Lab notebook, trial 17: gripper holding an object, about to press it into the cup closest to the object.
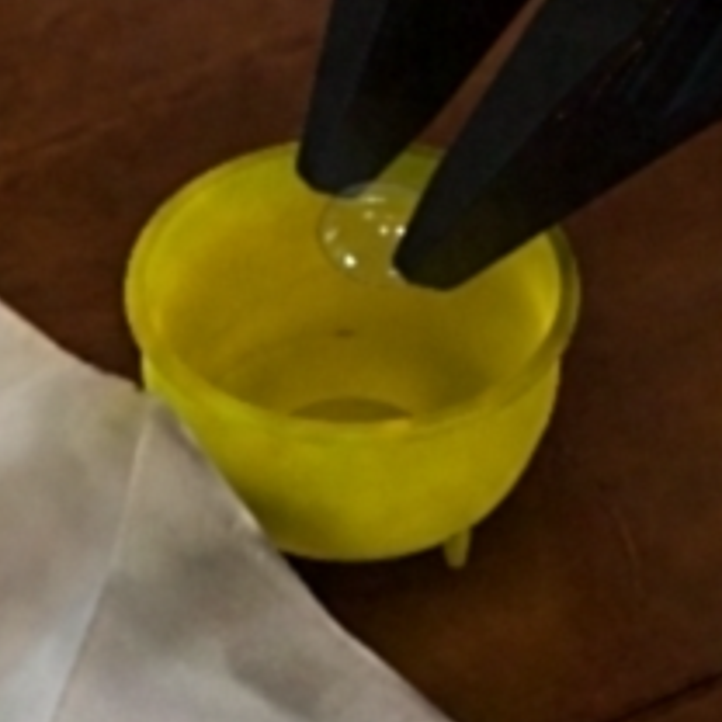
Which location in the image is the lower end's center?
(383, 253)

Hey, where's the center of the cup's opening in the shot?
(351, 281)

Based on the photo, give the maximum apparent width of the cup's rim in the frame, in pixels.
413

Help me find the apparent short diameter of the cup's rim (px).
273

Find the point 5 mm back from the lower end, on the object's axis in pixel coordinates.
(387, 223)

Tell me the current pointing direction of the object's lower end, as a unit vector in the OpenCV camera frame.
[-0.08, 0.84, 0.54]

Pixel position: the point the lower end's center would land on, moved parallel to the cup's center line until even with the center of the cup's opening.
(383, 274)

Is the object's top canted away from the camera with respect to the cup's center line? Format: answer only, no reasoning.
yes

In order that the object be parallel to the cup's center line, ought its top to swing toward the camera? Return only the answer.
yes

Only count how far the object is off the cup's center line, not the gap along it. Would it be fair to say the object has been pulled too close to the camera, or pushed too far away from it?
pushed

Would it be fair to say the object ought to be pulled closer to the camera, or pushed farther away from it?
pulled

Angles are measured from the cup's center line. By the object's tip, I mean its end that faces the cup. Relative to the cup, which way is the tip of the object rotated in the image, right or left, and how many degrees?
Left, 7 degrees

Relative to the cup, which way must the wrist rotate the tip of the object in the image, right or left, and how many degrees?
Right, 7 degrees
